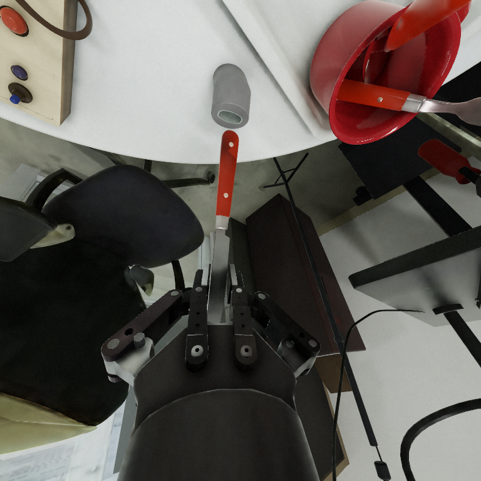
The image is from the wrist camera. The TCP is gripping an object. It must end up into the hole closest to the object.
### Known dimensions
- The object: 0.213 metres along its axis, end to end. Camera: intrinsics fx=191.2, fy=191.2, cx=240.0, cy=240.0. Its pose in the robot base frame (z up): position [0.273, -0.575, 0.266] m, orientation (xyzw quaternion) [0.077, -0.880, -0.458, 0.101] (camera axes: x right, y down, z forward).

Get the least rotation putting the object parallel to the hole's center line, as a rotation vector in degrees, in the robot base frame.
[0, -1, 0]
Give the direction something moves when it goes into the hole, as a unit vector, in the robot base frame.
[-0.05, -0.56, -0.83]
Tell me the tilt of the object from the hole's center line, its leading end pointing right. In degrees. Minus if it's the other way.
0.6
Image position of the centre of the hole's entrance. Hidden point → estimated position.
(230, 117)
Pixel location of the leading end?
(231, 131)
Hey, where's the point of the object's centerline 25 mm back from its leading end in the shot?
(228, 155)
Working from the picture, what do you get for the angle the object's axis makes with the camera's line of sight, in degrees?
58.6
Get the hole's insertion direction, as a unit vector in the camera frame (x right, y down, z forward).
[0.09, -1.00, 0.03]
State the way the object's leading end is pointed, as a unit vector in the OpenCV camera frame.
[0.10, -0.99, 0.04]
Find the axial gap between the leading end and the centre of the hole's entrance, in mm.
14.1
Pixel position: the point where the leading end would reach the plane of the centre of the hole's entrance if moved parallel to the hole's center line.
(232, 117)
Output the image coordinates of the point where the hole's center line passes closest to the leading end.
(228, 131)
